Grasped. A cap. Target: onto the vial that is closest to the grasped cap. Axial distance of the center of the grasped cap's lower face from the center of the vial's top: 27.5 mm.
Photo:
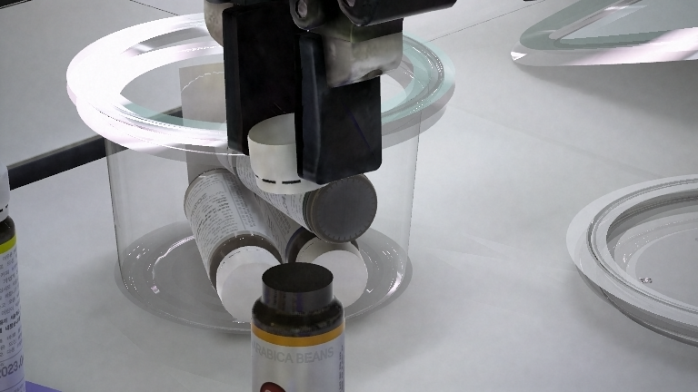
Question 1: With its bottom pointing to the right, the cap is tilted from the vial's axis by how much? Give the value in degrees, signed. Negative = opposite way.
+8

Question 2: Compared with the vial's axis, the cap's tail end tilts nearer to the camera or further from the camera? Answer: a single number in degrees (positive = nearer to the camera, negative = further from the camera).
0

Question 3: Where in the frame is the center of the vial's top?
x=297, y=277

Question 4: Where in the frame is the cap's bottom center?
x=297, y=177

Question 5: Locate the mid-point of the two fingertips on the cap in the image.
x=305, y=161

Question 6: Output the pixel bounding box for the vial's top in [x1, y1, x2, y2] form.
[261, 262, 333, 292]

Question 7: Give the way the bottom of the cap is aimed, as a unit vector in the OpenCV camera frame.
[0.13, 0.91, 0.39]

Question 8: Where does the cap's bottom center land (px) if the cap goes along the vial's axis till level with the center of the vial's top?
x=297, y=277

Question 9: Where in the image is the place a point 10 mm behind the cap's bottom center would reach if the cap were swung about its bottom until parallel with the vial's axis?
x=297, y=140
